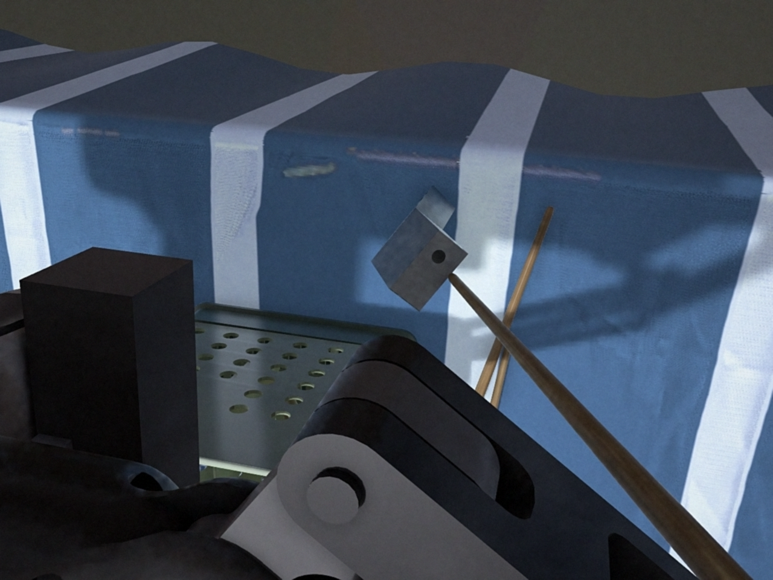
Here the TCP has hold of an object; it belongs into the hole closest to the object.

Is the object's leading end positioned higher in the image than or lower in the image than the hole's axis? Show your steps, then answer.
Leading end at (450,275), hole at (438,256)
Gap along the axis ≈ 1.5 mm
Pushed straight in, it lands at (449,274)
Its miss has a component of 18.9 px down in the image
Scale that way ≈ 2.32 px/mm
Offset = 18.9 / 2.32 = 8.1 mm
=> Lower
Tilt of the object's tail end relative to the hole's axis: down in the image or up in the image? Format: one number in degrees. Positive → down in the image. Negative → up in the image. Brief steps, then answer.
Leading end at (450,275)
50 mm back along its center line: (493,322)
If it were straight, that would be at (493,321)
The difference has a component of 0.8 px down in the image
At about 2.64 px/mm, that's 0.8 / 2.64 = 0.3 mm
Its tail end leans asin(0.3 / 50) = 0° that way
=> 0
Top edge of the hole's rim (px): (438,249)
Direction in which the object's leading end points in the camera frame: [-0.22, -0.34, 0.91]
